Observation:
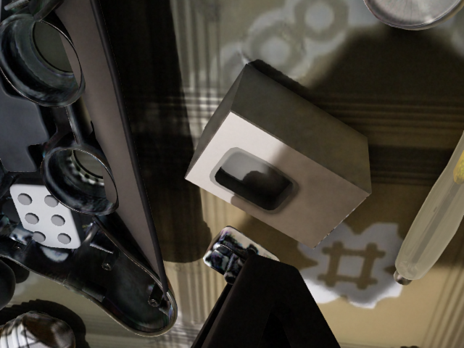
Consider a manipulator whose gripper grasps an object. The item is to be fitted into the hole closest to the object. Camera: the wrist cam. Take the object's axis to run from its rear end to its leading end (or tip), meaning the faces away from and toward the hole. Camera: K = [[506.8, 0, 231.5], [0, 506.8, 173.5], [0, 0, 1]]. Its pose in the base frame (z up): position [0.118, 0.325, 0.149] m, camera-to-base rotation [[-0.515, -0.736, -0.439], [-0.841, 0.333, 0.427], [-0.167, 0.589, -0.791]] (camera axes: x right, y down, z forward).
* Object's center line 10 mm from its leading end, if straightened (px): (240, 278)
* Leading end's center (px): (245, 251)
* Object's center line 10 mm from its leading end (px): (236, 276)
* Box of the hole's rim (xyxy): [211, 146, 299, 213]
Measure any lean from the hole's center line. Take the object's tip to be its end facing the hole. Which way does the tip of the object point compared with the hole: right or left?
Right
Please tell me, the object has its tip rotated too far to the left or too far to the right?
Too far to the right.
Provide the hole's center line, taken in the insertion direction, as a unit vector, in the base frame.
[0.00, 0.00, -1.00]
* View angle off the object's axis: 46°
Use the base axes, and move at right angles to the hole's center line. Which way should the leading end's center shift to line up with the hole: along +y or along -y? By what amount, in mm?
-y, 5.1 mm
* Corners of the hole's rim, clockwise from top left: (235, 146), (299, 183), (272, 213), (211, 179)
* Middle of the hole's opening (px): (254, 181)
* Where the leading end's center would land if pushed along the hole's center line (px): (254, 208)
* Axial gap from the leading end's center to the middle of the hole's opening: 18.8 mm
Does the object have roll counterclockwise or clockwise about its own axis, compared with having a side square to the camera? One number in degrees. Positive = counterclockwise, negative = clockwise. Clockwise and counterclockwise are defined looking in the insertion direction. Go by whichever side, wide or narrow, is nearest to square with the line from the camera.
-17
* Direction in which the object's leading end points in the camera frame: [0.28, -0.56, 0.78]
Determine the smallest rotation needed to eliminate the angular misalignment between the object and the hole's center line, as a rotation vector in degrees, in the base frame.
[5, -4, 0]
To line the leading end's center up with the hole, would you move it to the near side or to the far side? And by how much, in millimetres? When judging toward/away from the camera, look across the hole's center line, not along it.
Near side, 10.2 mm
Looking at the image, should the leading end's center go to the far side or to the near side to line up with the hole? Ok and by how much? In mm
Near side, 10.2 mm
